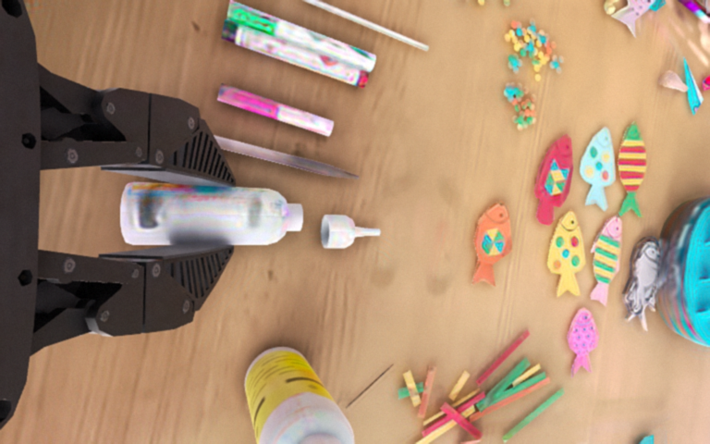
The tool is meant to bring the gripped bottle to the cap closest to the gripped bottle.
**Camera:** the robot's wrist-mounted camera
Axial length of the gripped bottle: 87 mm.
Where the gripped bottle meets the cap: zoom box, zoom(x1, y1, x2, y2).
zoom(200, 160, 390, 350)
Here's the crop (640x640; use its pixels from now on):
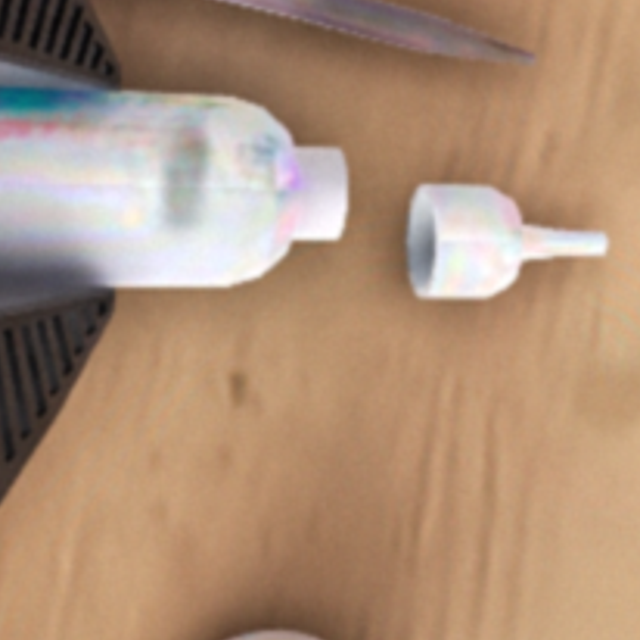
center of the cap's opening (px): [421, 240]
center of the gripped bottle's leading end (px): [336, 194]
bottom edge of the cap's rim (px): [420, 289]
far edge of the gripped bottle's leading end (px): [326, 194]
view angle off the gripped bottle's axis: 77 degrees
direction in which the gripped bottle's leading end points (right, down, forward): [0.93, 0.02, 0.37]
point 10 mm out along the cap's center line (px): [366, 239]
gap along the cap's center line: 15.9 mm
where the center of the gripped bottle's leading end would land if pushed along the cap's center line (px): [426, 196]

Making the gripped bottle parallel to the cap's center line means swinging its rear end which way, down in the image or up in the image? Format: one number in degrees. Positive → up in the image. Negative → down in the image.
0
